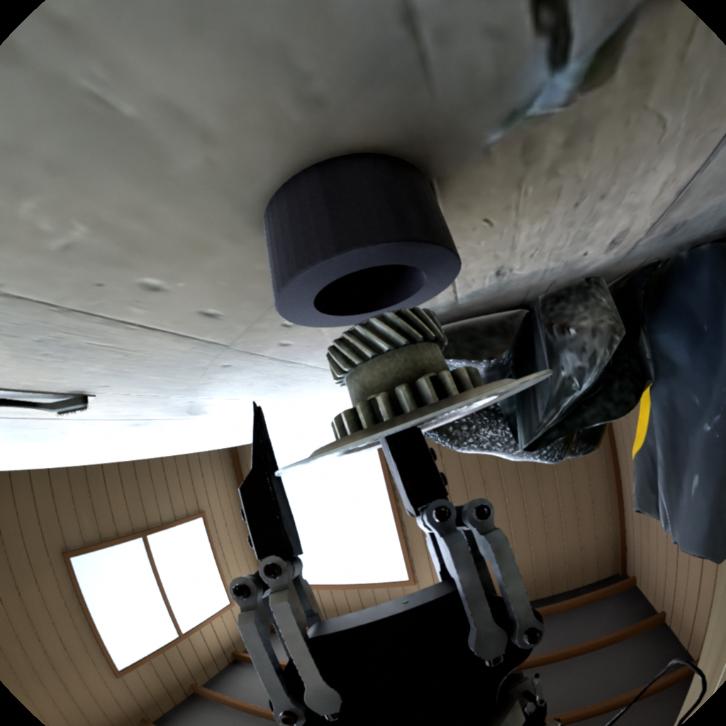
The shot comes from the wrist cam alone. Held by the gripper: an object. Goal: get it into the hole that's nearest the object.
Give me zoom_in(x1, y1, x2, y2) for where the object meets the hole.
zoom_in(210, 250, 490, 530)
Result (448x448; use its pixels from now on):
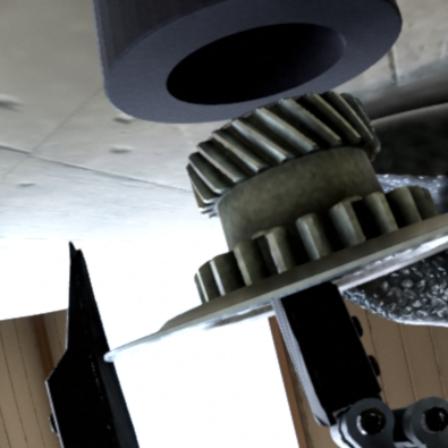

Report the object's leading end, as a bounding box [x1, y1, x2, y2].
[185, 85, 357, 172]

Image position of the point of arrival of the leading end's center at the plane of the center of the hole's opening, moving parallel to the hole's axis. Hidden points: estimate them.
(256, 69)

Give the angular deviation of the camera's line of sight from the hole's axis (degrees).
68°

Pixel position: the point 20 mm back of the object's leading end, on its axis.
(300, 206)

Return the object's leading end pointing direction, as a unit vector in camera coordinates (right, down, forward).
[-0.32, -0.91, 0.27]

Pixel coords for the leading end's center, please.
(273, 133)

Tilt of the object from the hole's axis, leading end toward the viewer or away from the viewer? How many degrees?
Away, 5°

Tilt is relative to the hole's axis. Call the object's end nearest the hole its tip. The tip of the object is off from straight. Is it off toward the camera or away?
away

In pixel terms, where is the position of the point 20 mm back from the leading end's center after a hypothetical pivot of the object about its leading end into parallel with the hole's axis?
(292, 209)

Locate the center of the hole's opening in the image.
(257, 69)

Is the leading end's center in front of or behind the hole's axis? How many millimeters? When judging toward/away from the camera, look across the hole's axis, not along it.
0 mm

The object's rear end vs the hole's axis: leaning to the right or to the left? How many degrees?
Right, 6°

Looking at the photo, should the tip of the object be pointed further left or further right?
It should be pointed further right.
